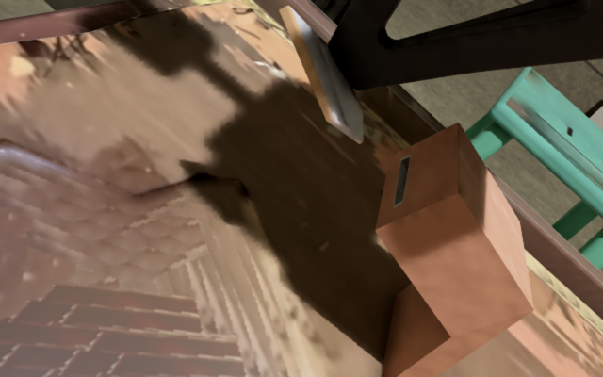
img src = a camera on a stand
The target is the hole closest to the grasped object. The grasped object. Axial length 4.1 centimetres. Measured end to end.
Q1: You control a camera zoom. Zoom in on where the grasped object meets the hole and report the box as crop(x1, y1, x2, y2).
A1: crop(190, 0, 490, 300)
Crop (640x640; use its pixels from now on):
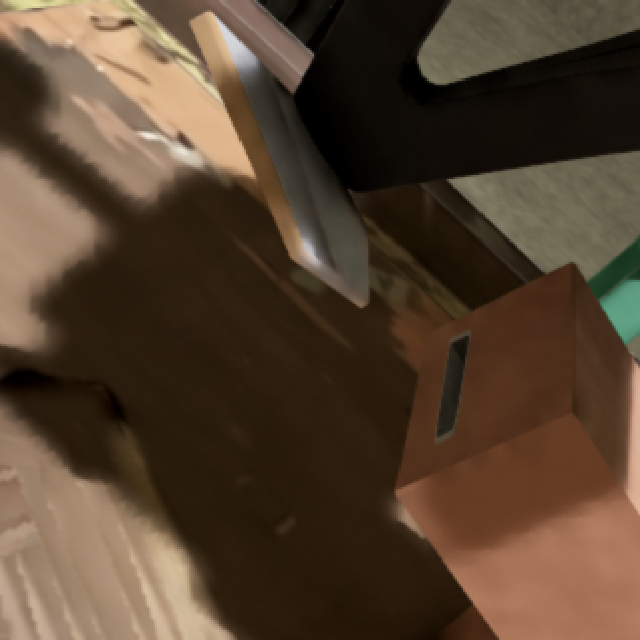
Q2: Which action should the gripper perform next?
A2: Tilt the grasped object's rear end 2.3° left and 11.3° away from the camera, pivoting on its leading end. Move the grasped object 2.4 mm right and 3.1 mm away from the camera. Then slide it straight in.
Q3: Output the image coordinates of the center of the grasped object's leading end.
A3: (368, 291)
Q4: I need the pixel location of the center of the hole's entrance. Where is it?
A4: (453, 383)
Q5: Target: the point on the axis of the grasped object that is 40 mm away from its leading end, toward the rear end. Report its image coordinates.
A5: (204, 27)
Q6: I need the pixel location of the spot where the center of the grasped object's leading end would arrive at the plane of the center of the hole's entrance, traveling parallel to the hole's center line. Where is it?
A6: (443, 400)
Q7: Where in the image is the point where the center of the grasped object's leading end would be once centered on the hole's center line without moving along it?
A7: (379, 274)
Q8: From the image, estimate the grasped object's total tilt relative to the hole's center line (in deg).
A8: 11.5°
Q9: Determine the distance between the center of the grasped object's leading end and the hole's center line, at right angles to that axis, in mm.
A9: 3.9 mm
